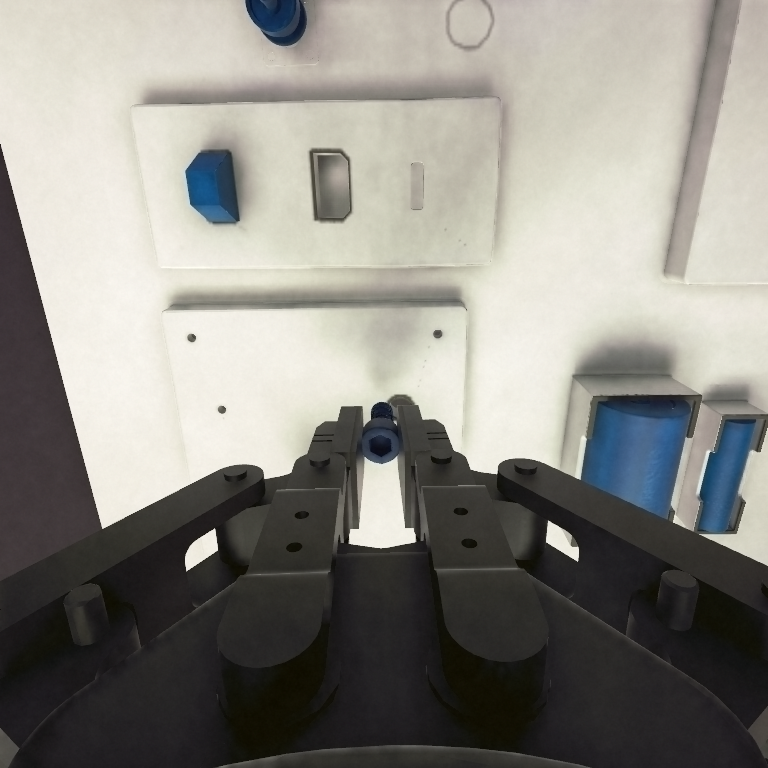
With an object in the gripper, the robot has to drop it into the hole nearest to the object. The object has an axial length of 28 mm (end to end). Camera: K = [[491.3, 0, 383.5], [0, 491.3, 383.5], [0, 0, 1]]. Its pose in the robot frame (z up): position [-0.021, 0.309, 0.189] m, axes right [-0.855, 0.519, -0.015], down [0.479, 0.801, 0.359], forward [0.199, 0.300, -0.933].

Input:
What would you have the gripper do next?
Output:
Tilt the object's back end 3° farther from the camera, pivoting on its leading end. Move the object 7.1 mm right and 3.8 mm farther from the camera. Then slide it straight in.
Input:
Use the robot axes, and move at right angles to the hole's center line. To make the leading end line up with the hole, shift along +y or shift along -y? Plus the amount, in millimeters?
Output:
6.9 mm +y
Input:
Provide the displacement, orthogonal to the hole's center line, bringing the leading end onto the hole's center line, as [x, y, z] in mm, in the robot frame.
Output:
[-4.1, 6.9, 0.0]
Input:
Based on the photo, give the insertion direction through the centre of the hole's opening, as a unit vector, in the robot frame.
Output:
[0.00, 0.00, -1.00]
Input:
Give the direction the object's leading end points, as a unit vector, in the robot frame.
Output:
[0.03, 0.04, -1.00]
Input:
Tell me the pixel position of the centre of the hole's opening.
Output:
(401, 408)
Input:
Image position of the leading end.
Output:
(381, 411)
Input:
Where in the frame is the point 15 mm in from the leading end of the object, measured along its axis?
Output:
(381, 428)
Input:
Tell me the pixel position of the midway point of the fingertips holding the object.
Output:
(380, 442)
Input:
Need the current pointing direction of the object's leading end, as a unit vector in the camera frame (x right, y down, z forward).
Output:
[0.01, -0.32, 0.95]
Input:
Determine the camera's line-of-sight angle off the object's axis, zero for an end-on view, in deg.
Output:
22
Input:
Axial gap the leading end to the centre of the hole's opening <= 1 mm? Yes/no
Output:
No
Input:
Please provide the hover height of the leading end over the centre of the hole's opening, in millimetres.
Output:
11.4
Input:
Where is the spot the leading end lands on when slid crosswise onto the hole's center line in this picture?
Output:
(401, 421)
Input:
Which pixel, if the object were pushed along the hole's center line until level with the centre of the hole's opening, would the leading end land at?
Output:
(382, 399)
